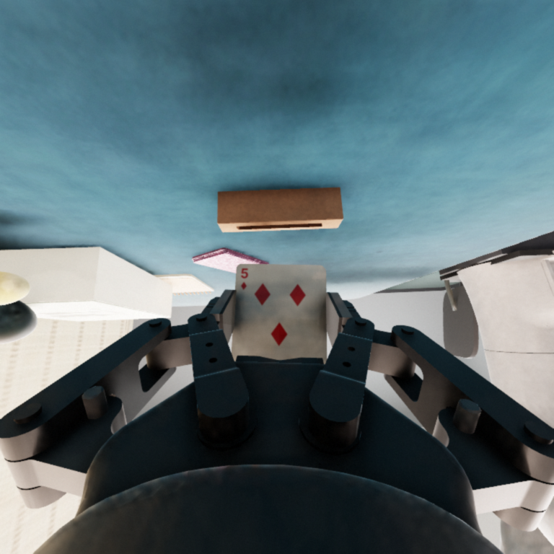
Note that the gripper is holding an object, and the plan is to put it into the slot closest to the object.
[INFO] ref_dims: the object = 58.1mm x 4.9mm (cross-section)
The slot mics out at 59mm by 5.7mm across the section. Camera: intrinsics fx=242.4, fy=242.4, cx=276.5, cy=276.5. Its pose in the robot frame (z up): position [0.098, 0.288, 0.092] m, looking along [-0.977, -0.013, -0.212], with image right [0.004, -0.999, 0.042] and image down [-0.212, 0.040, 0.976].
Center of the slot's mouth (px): [279, 226]
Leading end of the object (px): [281, 264]
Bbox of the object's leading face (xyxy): [237, 263, 325, 266]
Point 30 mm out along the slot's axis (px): [281, 269]
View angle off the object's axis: 76°
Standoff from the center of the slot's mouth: 27.7 mm
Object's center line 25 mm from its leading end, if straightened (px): [283, 303]
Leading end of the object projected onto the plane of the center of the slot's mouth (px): [279, 225]
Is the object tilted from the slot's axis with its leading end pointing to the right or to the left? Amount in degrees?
4° right
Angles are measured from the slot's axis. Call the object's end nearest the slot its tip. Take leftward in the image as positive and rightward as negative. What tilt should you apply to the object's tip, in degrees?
4°
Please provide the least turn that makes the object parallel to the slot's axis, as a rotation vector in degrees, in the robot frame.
[4, 1, 0]
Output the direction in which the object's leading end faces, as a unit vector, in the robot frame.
[0.01, -0.07, -1.00]
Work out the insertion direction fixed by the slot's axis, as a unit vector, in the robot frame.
[0.00, 0.00, -1.00]
